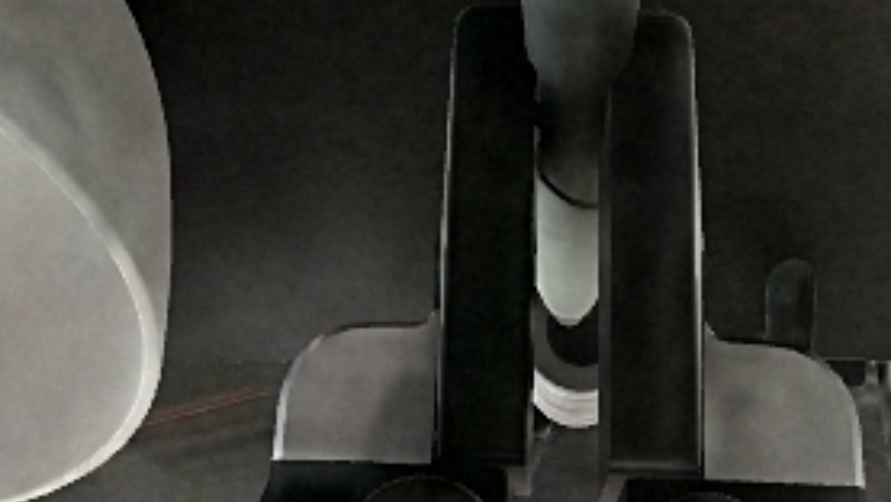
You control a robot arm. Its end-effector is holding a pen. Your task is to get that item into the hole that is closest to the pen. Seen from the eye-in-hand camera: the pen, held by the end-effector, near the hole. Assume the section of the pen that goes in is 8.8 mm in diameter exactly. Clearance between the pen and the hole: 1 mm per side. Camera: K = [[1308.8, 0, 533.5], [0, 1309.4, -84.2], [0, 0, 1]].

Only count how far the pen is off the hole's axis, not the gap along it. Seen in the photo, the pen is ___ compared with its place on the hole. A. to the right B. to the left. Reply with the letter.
B

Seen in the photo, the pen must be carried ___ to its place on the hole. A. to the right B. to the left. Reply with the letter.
A

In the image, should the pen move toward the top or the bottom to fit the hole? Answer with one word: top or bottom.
top

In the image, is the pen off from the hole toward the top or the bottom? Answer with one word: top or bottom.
bottom

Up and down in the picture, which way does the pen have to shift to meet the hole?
Up

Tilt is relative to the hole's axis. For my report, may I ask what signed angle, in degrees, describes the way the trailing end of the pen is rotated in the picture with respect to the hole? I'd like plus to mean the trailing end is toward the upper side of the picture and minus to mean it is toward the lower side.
+4°

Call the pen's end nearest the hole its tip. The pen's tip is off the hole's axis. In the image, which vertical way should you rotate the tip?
Up

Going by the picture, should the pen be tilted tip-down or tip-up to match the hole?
tip-up
